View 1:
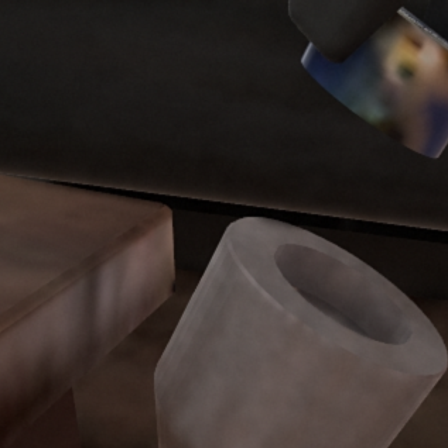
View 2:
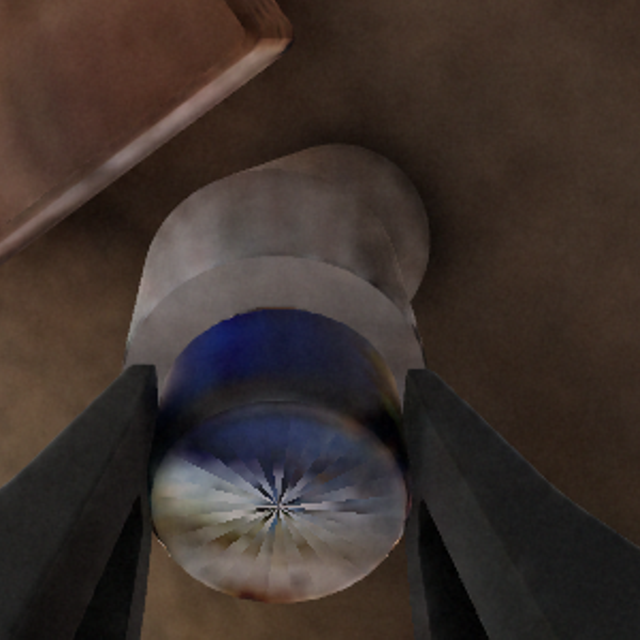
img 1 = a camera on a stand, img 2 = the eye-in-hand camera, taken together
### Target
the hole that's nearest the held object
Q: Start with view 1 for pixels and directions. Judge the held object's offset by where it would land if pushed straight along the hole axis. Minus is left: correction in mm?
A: 13.4 mm
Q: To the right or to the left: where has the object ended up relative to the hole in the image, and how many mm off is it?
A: To the left, 13.4 mm
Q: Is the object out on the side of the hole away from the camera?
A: Yes
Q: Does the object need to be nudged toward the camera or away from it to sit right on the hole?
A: Toward it
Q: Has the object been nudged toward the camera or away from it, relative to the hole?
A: Away from it
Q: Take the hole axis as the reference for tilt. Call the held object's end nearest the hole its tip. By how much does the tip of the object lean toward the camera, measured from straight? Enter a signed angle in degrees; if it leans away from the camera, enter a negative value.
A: -2°
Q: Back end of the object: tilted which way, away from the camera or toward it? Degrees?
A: Toward the camera, 2°
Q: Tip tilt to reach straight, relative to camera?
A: 2° toward the camera.
